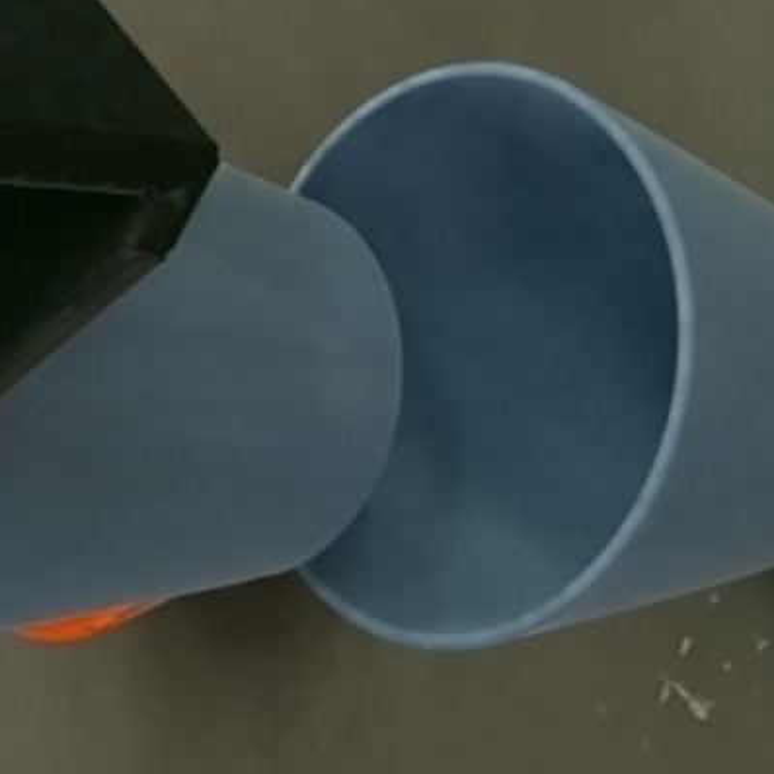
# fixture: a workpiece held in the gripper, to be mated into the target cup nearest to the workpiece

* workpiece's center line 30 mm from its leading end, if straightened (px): (94, 364)

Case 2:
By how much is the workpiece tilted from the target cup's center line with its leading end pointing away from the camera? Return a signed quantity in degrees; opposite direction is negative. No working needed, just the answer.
1

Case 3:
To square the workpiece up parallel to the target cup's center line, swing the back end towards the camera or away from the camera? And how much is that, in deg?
away, 1 deg
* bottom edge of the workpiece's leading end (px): (231, 574)
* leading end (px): (259, 382)
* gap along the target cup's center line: 15.3 mm
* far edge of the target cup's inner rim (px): (248, 324)
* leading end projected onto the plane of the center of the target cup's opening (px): (331, 389)
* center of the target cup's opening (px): (439, 345)

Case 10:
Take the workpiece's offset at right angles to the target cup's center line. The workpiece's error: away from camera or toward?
Away from the camera.
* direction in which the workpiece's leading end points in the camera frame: [0.57, 0.19, 0.80]
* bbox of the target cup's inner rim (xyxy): [245, 79, 674, 630]
